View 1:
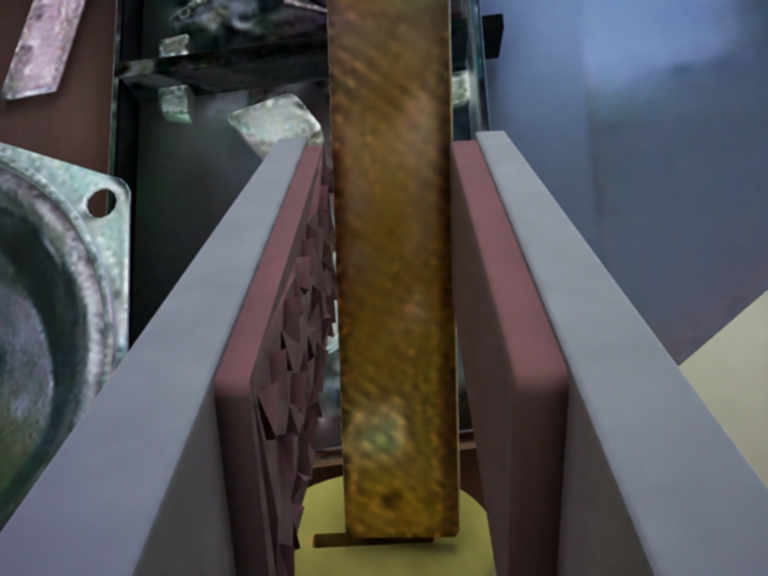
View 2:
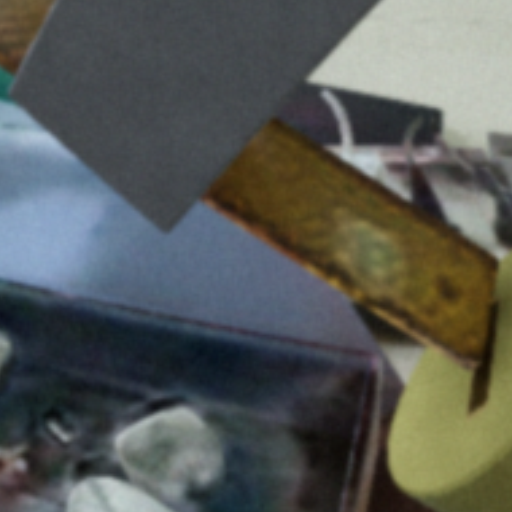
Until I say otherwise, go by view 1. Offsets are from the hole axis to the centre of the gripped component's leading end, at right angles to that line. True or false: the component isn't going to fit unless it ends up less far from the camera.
False
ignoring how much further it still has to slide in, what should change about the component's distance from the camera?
make it farther
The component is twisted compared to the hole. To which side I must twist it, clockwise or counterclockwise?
Counterclockwise
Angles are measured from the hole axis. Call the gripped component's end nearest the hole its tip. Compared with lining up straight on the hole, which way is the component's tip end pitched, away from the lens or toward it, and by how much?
Toward the lens, 5.9°
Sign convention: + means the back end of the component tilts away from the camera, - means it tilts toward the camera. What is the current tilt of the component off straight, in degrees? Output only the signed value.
+5.9
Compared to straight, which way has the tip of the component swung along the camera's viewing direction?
Toward the camera
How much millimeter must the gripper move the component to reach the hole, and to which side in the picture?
3.8 mm to the left
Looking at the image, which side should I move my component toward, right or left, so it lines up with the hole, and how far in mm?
Left, 3.8 mm
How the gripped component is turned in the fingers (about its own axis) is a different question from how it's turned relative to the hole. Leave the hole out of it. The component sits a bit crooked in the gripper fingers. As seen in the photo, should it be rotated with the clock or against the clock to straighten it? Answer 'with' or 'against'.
against
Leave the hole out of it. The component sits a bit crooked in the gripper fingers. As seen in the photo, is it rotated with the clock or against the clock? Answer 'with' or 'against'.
with
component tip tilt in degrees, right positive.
-1.9
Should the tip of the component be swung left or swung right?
It should be swung right.
